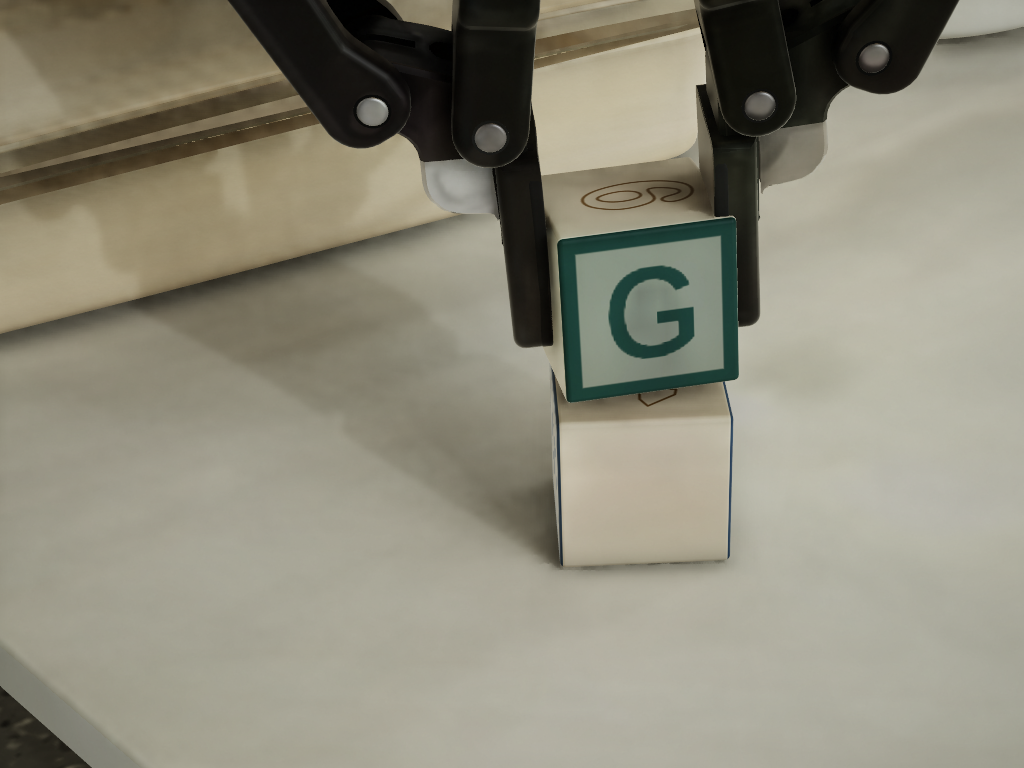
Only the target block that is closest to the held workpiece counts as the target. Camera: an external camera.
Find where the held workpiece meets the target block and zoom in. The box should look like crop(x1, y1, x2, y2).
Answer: crop(420, 160, 780, 520)
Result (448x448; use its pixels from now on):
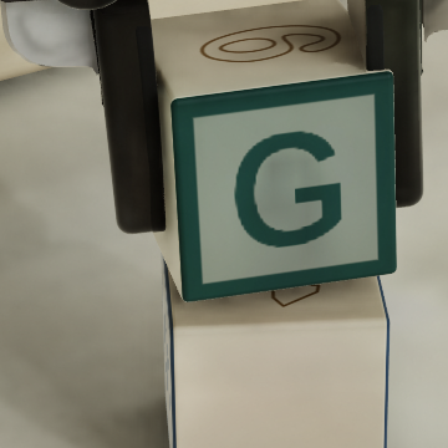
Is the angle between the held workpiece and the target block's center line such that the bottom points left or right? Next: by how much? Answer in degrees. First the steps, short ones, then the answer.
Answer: Bottom at (266, 243)
20 mm back along its center line: (260, 112)
If it were straight, that would be at (266, 116)
The difference has a component of 5.3 px left
At about 7.35 px/mm, that's 5.3 / 7.35 = 0.7 mm
Its back end leans asin(0.7 / 20) = 2° that way, so its bottom points right
So: 2° right
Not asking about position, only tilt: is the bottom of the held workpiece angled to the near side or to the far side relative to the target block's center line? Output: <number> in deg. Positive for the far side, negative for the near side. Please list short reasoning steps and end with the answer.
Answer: If it were straight, the held workpiece would be seen about 60° from end-on
It's seen about 64° from end-on
Its back end leans 64 - 60 = 4° to the far side, so its bottom points to the near side
So: -4
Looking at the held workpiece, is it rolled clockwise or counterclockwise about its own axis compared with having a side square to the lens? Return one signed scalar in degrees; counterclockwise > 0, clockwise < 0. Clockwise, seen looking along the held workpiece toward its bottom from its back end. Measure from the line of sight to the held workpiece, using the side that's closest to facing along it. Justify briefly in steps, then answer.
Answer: Across its bottom, its midline runs from (161, 258) to (370, 229)
Square to the camera, that would run from (159, 248) to (373, 238)
So it's rolled about 12° counterclockwise
So: 12
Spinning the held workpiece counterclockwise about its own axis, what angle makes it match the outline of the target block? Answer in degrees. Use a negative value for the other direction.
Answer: -8
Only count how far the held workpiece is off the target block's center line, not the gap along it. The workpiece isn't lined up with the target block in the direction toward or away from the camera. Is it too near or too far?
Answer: Too far
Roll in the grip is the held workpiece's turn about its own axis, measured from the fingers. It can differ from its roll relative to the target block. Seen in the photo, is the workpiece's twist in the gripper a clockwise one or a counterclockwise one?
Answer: It's a counterclockwise twist.
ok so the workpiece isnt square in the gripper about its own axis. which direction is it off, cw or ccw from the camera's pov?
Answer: ccw
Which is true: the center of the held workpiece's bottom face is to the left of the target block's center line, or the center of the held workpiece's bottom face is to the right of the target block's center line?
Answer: Left
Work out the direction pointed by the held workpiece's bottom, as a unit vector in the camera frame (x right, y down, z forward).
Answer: [0.07, 0.89, 0.45]
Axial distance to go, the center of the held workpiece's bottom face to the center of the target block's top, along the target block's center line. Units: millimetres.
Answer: 2.9 mm
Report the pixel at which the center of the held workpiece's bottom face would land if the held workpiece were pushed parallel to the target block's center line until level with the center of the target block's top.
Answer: (266, 261)
